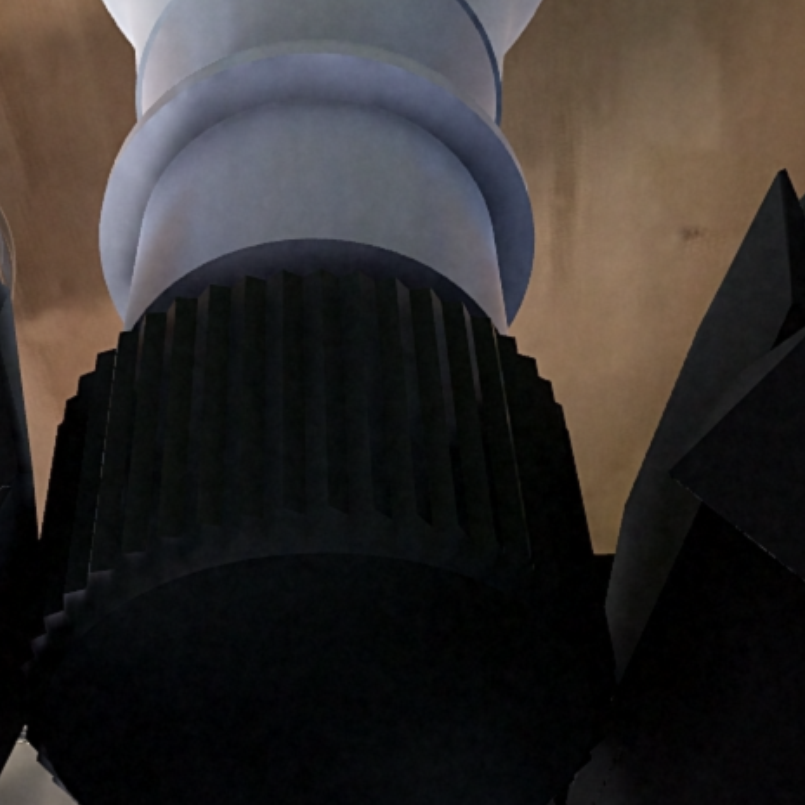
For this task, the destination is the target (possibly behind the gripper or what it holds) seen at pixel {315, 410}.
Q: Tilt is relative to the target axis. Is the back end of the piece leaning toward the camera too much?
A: No
